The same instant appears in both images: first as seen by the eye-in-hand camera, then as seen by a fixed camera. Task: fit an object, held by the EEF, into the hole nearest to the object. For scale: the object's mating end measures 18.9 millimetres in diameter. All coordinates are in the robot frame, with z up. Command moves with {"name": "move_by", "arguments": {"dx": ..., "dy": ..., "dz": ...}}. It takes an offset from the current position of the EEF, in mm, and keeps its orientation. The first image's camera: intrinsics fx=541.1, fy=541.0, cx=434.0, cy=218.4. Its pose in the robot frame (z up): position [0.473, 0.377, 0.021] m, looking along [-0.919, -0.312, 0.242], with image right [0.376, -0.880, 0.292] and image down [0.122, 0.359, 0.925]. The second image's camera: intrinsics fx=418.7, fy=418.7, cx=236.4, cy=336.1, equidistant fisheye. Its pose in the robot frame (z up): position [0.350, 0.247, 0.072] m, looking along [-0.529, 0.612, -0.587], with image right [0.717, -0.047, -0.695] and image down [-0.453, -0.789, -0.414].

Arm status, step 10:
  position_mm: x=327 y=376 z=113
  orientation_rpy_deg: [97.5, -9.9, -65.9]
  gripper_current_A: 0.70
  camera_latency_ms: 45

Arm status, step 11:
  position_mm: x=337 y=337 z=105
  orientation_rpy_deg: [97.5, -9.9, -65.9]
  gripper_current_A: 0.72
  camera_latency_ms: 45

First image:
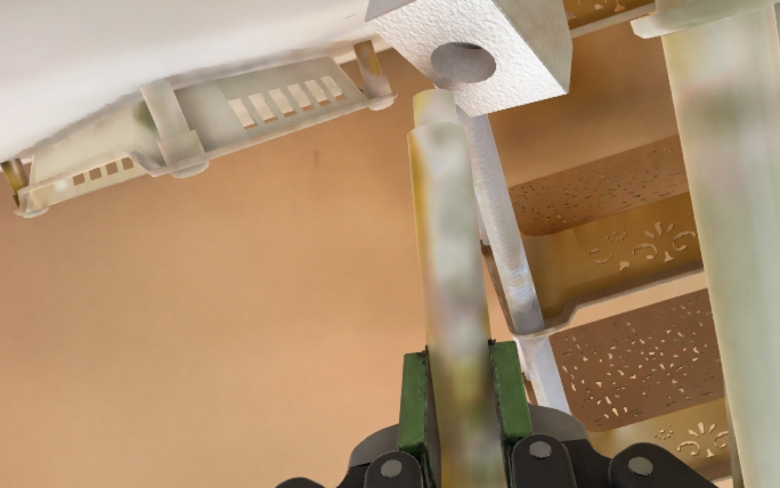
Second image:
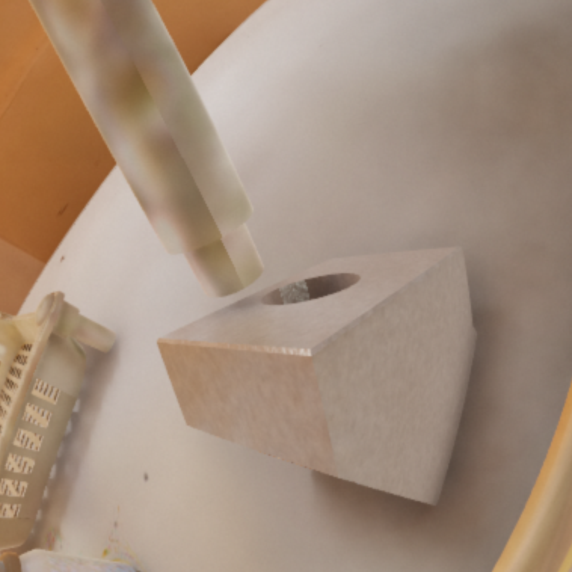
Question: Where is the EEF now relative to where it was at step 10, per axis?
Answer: x=10 y=-39 z=-8
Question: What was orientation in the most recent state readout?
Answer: [97.5, -9.9, -65.9]
